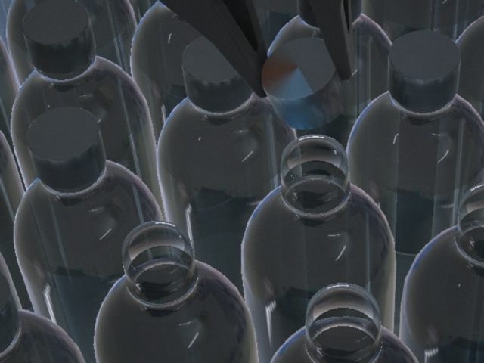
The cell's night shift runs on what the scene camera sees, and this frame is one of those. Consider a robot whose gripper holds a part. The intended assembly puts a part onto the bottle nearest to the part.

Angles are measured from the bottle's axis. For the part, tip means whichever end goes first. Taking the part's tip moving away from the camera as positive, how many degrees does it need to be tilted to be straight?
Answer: -2.9°

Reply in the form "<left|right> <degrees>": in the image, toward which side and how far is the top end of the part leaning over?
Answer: left 15.5

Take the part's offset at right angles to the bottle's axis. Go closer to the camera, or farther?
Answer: Closer.

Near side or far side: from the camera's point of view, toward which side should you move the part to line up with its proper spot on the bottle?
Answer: Near side
